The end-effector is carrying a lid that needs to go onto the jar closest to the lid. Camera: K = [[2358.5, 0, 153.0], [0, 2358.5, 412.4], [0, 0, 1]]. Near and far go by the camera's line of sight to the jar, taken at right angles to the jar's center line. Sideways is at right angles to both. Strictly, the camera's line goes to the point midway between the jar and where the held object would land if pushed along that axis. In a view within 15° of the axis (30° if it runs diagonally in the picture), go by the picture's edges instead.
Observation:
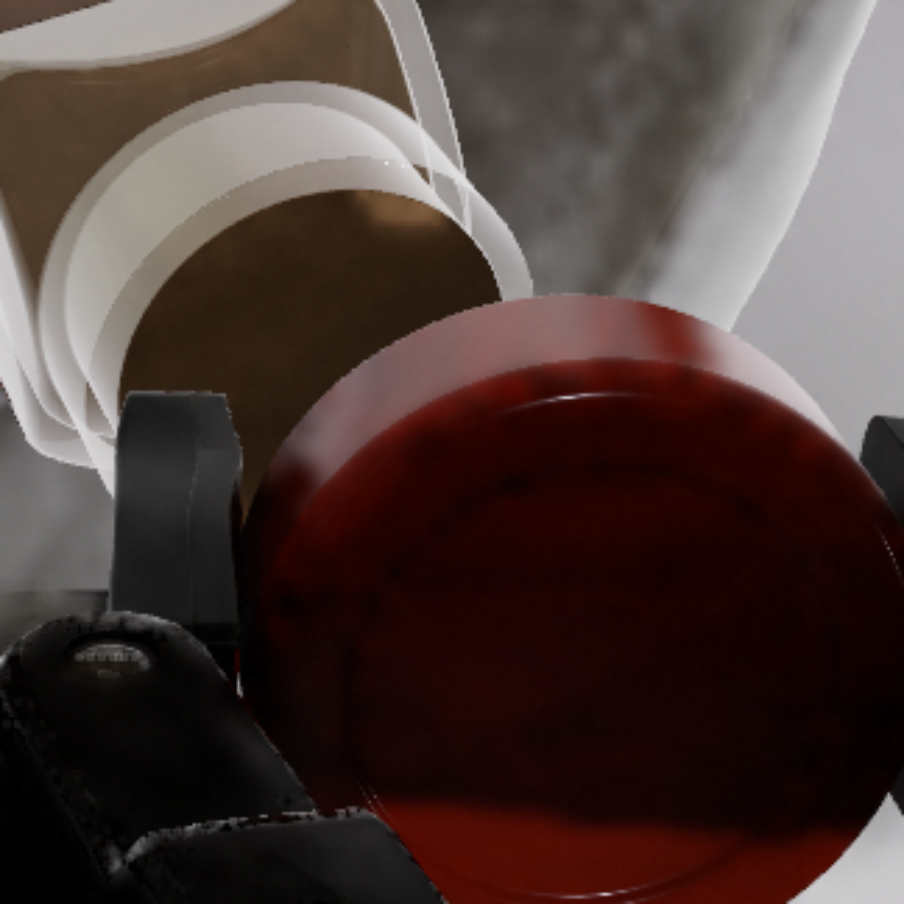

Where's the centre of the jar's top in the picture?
(316, 373)
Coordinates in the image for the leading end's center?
(550, 594)
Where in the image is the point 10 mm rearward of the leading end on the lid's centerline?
(575, 656)
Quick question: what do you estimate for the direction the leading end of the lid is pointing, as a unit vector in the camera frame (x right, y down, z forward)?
[-0.01, -0.34, 0.94]
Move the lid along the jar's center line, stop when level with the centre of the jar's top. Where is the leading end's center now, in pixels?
(384, 365)
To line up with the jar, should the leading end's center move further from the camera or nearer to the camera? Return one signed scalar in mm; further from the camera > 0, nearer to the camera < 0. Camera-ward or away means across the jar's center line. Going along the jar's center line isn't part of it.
-3
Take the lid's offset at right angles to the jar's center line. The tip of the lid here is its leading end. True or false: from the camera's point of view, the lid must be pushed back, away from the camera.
False
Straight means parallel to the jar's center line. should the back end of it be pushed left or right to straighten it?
right
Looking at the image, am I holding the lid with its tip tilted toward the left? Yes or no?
No
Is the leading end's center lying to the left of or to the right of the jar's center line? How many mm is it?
5 mm right
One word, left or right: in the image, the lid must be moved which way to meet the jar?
left
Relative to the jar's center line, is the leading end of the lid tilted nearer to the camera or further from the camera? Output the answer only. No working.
further
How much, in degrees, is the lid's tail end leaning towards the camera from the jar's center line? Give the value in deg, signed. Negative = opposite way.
+19.1
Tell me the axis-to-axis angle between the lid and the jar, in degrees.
20.1
